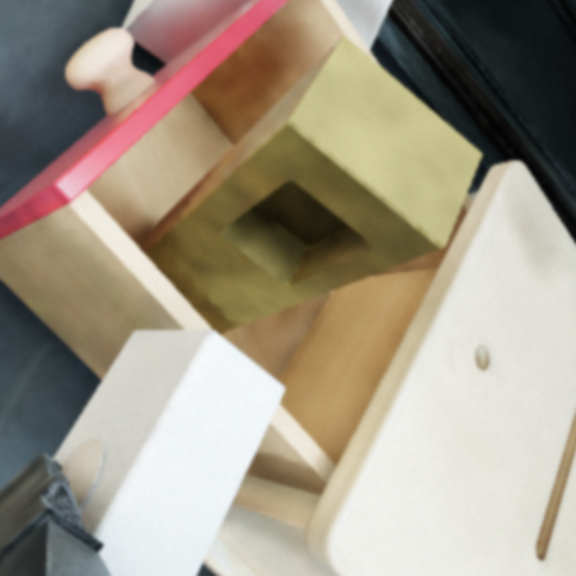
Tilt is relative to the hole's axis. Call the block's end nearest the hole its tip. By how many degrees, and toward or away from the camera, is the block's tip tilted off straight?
3.1 degrees, toward the camera.
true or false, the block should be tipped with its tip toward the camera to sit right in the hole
false
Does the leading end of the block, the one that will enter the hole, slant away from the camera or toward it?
toward
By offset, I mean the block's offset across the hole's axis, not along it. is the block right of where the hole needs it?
no
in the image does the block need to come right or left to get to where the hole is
right
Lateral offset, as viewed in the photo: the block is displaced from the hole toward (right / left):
Left
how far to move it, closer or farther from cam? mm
closer, 3.9 mm
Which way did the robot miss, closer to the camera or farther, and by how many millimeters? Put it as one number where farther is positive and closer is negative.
+3.9 mm
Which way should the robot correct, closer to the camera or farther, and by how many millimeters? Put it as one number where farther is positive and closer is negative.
-3.9 mm
